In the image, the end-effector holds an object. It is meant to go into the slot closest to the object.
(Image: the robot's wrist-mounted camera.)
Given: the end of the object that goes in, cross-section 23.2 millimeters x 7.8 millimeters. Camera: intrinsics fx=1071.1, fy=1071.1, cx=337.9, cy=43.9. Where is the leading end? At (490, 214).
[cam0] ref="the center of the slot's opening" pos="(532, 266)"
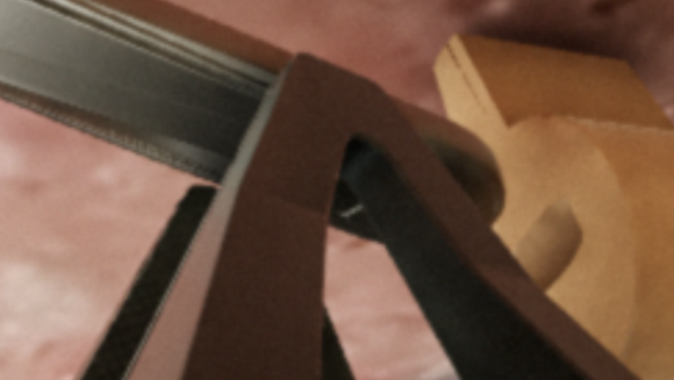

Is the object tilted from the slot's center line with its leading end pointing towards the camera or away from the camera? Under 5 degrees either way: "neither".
neither
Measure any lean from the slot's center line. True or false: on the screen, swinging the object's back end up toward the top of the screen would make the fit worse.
True
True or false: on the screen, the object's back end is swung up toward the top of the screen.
True
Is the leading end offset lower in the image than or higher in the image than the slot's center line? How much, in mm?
Higher, 7 mm
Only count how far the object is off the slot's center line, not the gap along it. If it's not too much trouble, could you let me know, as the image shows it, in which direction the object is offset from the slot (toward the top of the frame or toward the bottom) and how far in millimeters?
Toward the top of the frame, 7 mm
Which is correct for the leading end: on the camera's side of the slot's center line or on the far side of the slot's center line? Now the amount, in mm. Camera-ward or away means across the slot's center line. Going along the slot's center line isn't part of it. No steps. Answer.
Camera's side, 1 mm
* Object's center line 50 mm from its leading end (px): (197, 95)
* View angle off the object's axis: 54 degrees
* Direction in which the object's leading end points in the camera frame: [0.83, 0.38, 0.42]
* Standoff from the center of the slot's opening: 9 mm
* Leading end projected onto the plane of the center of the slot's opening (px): (538, 218)
